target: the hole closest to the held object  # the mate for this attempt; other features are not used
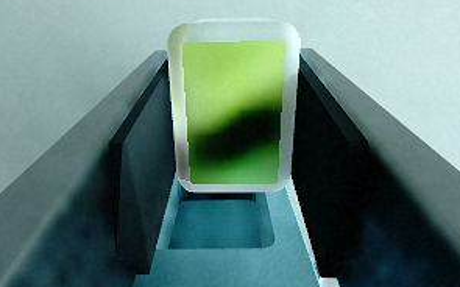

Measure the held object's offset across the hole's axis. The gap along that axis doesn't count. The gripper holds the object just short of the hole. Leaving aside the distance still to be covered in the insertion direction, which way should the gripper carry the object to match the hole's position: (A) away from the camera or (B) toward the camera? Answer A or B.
B

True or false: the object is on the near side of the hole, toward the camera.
False

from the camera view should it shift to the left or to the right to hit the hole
to the left

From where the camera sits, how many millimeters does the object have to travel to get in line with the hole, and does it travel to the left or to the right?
7.4 mm, to the left

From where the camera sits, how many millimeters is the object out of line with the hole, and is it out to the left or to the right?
7.4 mm, to the right
